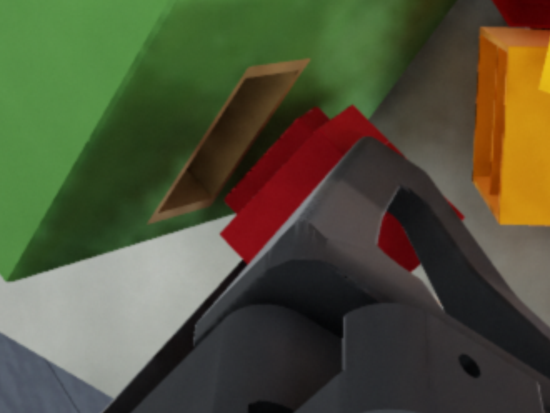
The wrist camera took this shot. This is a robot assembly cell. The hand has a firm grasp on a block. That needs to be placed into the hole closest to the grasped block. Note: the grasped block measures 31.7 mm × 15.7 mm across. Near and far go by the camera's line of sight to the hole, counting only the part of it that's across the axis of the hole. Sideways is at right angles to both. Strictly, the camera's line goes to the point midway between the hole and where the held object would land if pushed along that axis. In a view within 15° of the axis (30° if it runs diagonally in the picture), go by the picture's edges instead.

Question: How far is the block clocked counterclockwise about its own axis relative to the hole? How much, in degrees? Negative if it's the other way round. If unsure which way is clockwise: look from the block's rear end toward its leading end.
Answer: 2
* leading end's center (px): (268, 153)
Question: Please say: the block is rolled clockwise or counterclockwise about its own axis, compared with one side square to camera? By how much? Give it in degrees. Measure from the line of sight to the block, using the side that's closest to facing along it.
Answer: counterclockwise, 33°
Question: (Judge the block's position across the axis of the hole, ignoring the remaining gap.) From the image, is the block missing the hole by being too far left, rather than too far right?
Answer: No
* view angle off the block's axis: 84°
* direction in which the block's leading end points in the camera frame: [-0.68, -0.71, 0.17]
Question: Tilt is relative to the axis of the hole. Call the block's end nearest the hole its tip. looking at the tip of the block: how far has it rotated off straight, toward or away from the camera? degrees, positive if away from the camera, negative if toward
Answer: -14°
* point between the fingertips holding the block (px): (330, 218)
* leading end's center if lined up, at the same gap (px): (238, 153)
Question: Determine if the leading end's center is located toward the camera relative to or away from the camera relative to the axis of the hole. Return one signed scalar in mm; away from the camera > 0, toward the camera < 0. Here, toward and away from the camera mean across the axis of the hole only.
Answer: 11
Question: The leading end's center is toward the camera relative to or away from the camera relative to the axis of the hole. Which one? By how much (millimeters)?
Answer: away, 11 mm
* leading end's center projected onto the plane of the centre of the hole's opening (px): (258, 142)
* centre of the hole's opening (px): (227, 142)
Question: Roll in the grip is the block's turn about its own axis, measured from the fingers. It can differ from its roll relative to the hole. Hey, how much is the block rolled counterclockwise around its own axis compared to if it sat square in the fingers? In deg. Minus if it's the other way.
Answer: 4
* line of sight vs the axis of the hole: 68°
